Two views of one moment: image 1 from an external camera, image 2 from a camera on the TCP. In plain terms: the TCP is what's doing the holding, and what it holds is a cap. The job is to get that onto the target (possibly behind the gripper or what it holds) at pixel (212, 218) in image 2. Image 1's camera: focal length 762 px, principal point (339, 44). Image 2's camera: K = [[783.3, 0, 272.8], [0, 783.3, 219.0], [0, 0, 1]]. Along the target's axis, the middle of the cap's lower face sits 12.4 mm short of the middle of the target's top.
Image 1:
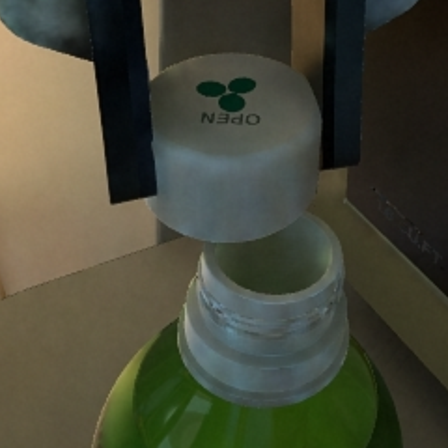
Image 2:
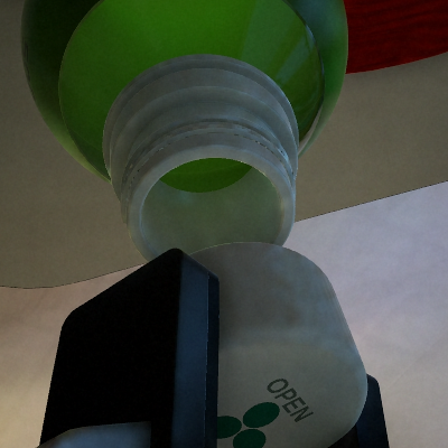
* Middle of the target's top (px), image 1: (273, 248)
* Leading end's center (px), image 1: (230, 180)
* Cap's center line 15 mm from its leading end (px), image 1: (231, 111)
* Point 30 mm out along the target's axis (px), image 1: (290, 109)
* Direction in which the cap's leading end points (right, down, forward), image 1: [-0.08, 0.84, 0.53]
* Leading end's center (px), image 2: (231, 320)
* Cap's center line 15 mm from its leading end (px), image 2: (252, 403)
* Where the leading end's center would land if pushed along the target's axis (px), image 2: (223, 264)
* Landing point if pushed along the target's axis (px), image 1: (226, 234)
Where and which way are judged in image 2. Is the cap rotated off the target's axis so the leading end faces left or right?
Left
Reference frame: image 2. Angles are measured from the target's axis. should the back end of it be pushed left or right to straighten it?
left
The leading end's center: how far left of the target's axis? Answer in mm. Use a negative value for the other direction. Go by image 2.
-1
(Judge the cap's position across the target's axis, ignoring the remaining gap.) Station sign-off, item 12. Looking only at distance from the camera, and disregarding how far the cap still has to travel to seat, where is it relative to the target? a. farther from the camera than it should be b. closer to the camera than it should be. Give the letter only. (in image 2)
a
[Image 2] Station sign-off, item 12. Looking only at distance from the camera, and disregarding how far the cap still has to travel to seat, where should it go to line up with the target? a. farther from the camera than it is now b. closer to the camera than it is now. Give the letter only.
b
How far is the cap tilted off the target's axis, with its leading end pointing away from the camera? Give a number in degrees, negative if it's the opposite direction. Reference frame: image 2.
-1
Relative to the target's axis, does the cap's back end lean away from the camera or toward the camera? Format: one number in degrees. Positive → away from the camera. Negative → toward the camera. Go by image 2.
1
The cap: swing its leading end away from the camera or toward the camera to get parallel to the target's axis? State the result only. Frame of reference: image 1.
Toward
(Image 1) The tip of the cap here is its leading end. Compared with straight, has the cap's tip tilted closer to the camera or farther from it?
Farther from the camera.
